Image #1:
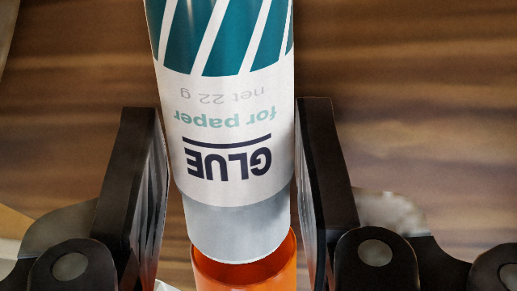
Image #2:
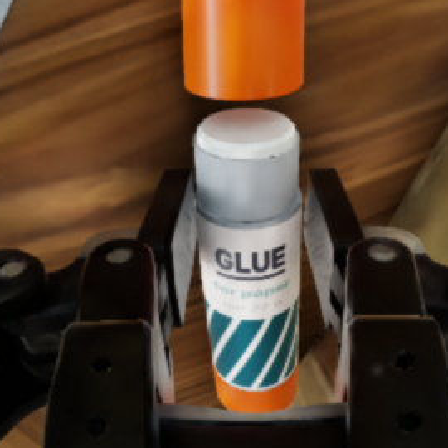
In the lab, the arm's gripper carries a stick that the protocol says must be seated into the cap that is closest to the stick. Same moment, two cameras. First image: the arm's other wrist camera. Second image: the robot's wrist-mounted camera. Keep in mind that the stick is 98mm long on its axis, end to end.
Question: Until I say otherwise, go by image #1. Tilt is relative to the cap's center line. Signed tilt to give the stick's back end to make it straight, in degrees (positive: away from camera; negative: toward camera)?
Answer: -3°

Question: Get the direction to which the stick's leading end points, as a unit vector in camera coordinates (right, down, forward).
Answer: [0.05, 0.82, 0.58]

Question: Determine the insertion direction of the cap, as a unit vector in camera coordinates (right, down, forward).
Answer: [0.05, 0.78, 0.62]

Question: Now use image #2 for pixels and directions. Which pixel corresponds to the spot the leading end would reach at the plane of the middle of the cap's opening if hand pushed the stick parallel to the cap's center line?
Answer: [245, 86]

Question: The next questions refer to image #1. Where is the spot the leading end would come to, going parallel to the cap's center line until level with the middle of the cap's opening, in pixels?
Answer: [241, 255]

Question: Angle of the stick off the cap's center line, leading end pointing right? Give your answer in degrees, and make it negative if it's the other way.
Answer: 0

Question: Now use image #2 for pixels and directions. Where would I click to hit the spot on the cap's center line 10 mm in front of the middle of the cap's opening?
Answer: [244, 123]

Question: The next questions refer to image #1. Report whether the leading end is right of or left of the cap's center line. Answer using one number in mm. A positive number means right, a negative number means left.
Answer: -0.6

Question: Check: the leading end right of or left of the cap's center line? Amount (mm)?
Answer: 0.6 mm left

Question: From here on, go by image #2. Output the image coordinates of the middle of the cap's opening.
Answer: [244, 82]

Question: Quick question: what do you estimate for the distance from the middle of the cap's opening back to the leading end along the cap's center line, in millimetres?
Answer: 8.7

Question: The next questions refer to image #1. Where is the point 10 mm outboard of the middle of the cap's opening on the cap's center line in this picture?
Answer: [240, 216]

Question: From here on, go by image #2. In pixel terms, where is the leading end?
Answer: [246, 123]

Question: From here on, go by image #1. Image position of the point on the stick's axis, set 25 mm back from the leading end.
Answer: [231, 146]

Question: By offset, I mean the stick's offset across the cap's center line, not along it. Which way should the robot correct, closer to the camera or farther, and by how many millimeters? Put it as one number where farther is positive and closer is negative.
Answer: +3.7 mm

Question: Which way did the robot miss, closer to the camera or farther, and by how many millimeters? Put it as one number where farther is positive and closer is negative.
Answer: -3.7 mm

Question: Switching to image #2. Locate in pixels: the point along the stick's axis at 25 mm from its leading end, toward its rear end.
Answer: [248, 215]

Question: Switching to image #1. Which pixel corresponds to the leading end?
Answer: [239, 231]

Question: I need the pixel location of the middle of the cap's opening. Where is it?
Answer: [243, 244]

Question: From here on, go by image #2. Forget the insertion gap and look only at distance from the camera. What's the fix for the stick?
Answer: Move it away from the camera.

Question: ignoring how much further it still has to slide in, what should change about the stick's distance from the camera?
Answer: make it farther
